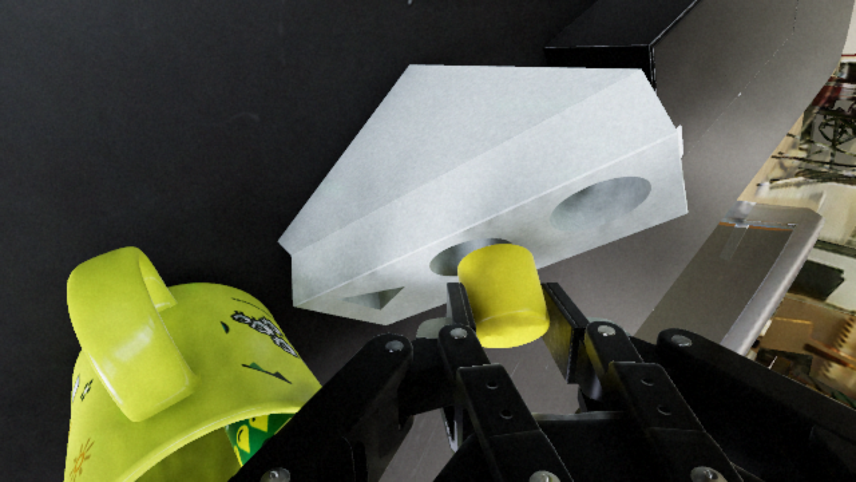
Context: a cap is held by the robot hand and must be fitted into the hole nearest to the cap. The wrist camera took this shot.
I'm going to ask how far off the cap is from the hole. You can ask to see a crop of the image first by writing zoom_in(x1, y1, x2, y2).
zoom_in(370, 170, 580, 380)
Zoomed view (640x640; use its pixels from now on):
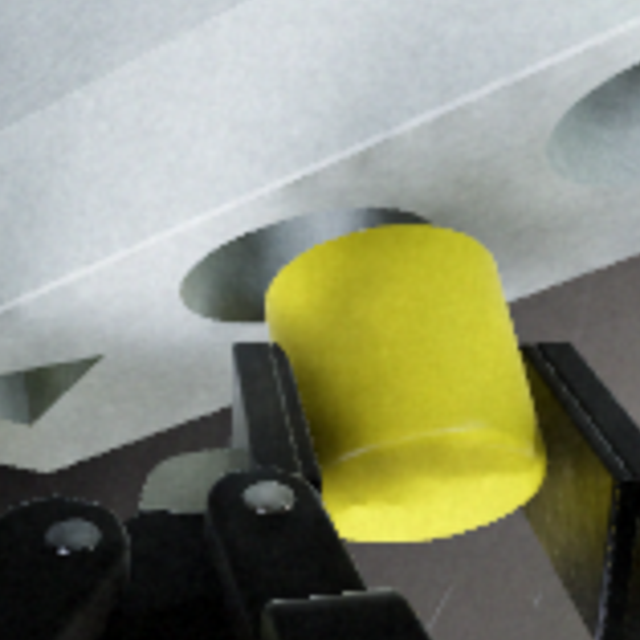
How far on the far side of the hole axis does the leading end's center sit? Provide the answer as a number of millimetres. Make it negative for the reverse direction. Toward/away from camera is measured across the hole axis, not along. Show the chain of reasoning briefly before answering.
Leading end at [380, 292], hole at [309, 270]
Gap along the axis ≈ 4.0 mm
Pushed straight in, it lands at [373, 265]
Its miss has a component of 10.9 px away from the camera
Scale that way ≈ 2.8 px/mm
Offset = 10.9 / 2.8 = 3.9 mm
Answer: 3.9
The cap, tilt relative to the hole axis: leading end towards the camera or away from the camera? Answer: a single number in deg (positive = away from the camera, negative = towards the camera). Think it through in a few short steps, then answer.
If it were straight, the cap would be seen about 69° from end-on
It's seen about 58° from end-on
Its tail end leans 69 - 58 = 11° towards the camera, so its leading end points away from the camera
Answer: 11
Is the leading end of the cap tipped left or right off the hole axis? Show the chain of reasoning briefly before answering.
Leading end at [380, 292]
20 mm back along its center line: [407, 425]
If it were straight, that would be at [418, 434]
The difference has a component of 9.6 px left
At about 8.0 px/mm, that's 9.6 / 8.0 = 1.2 mm
Its tail end leans asin(1.2 / 20) = 3° that way, so its leading end points right
Answer: Right
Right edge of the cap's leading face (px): [497, 269]
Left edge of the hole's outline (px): [182, 302]
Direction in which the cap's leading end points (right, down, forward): [-0.07, -0.80, 0.60]
